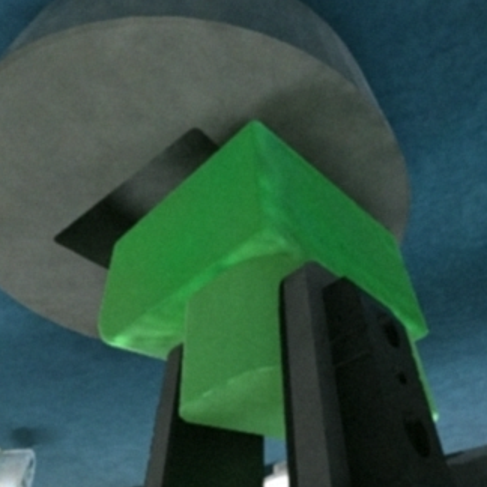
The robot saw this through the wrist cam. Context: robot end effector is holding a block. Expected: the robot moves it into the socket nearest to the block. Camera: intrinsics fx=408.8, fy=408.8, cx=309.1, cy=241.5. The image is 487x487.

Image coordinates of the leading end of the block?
[262, 238]
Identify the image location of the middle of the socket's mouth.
[203, 246]
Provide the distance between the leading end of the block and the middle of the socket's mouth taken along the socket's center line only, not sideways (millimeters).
6
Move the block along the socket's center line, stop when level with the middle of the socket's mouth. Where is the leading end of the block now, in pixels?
[261, 225]
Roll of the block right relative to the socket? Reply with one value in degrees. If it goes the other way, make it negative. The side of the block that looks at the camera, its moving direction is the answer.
-6
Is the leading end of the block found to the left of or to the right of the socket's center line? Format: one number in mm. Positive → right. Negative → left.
19
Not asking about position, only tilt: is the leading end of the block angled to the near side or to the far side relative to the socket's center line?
near side
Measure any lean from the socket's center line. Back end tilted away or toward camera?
away
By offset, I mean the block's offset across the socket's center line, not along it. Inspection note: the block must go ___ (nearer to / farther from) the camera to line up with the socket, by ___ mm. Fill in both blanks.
Farther from, 10 mm
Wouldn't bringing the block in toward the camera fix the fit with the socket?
No
